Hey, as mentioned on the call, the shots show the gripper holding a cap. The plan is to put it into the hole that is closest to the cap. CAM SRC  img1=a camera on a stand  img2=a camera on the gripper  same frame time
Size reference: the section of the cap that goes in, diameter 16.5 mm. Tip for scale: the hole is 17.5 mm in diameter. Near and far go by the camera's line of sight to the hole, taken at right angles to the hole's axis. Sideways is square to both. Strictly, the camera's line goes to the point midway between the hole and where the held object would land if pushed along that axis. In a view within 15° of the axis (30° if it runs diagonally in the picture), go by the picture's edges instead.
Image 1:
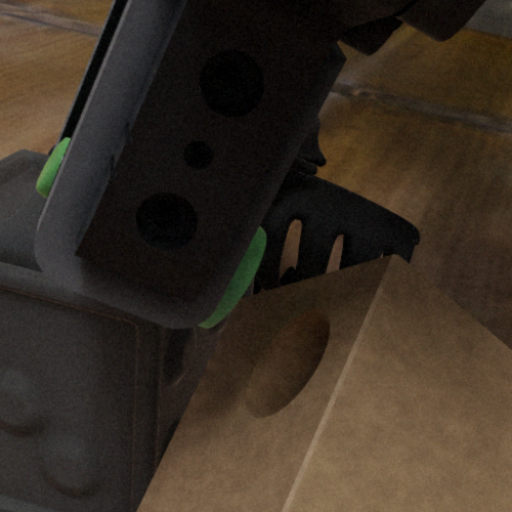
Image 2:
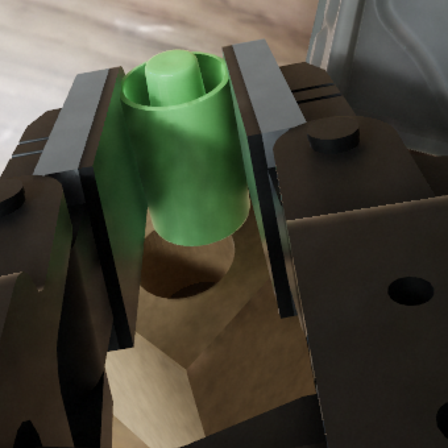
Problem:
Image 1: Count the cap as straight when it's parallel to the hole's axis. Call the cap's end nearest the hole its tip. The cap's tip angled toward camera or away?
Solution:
toward
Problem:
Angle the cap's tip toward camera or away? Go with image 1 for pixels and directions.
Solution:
away
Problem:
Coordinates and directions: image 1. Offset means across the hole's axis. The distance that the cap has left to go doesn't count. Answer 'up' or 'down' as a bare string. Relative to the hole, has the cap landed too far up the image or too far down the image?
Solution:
up
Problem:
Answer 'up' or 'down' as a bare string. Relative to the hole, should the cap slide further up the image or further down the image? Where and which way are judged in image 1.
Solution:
down
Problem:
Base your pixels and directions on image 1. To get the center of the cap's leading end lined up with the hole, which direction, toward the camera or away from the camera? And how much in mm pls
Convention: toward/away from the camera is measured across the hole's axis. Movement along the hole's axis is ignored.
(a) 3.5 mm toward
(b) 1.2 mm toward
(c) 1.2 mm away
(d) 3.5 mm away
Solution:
a
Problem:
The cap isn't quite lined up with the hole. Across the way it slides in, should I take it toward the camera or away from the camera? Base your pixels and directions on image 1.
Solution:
toward
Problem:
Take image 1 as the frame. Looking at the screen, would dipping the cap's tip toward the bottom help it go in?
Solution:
Yes
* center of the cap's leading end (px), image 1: [233, 278]
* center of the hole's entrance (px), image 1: [286, 363]
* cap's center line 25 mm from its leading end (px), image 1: [64, 171]
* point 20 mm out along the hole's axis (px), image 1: [169, 281]
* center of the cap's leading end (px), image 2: [201, 211]
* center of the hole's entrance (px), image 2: [183, 255]
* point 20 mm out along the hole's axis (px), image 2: [158, 162]
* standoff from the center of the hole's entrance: 12.0 mm
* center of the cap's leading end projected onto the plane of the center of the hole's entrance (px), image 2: [214, 266]
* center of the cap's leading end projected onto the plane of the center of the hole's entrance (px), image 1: [299, 326]
